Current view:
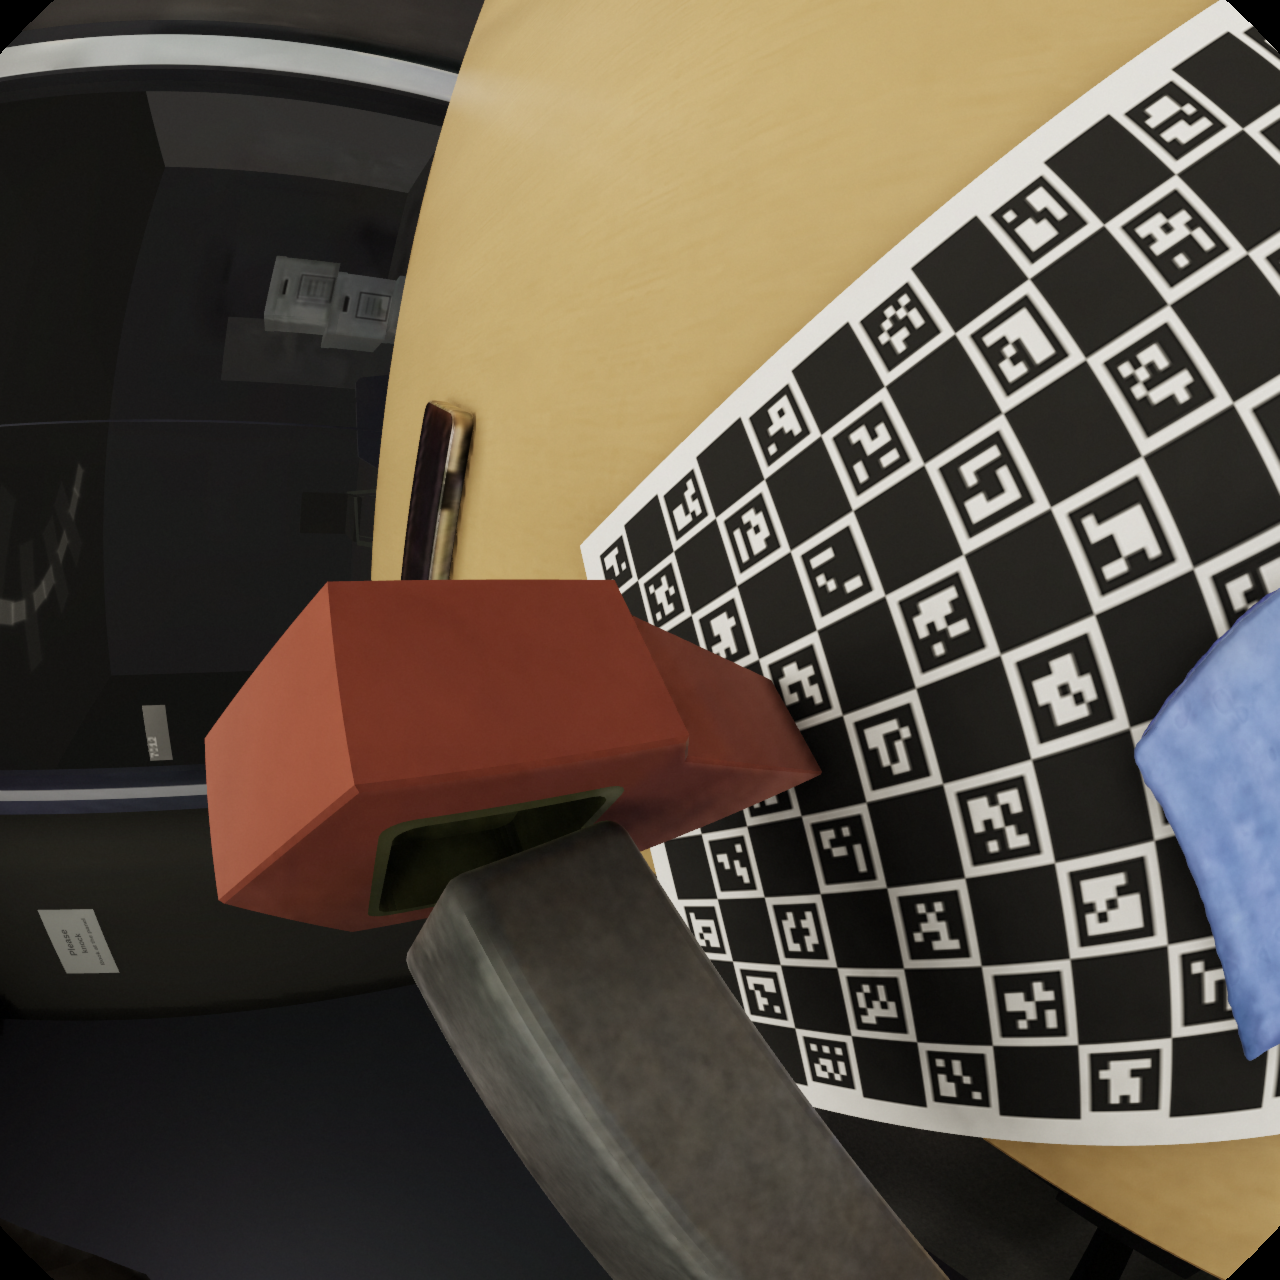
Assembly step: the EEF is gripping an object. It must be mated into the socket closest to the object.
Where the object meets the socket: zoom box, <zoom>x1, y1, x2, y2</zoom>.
<zoom>250, 500, 1030, 1280</zoom>
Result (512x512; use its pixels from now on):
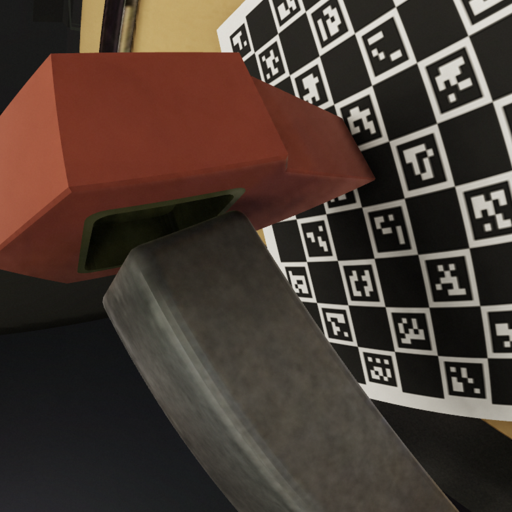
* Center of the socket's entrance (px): (149, 239)
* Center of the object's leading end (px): (161, 257)
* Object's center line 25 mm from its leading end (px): (214, 349)
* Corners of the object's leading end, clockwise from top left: (126, 245), (242, 202), (182, 263), (99, 296)
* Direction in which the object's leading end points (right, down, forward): [-0.52, -0.75, 0.41]
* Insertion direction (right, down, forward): [-0.38, -0.79, 0.49]
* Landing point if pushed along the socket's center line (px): (154, 236)
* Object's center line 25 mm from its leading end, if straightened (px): (198, 356)

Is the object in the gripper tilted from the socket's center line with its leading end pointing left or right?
Left

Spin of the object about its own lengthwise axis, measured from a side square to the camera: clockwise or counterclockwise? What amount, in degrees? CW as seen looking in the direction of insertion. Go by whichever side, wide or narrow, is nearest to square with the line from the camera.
Clockwise, 23 deg

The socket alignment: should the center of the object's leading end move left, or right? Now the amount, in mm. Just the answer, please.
Left, 1.5 mm

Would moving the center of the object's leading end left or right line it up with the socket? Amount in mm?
Left, 1.5 mm

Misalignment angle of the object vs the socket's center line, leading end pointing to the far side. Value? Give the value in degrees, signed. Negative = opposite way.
-1

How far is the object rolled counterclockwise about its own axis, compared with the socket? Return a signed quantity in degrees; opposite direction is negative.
-3

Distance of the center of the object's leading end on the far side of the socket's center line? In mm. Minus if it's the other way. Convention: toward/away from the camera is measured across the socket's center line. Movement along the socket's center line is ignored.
-1.4
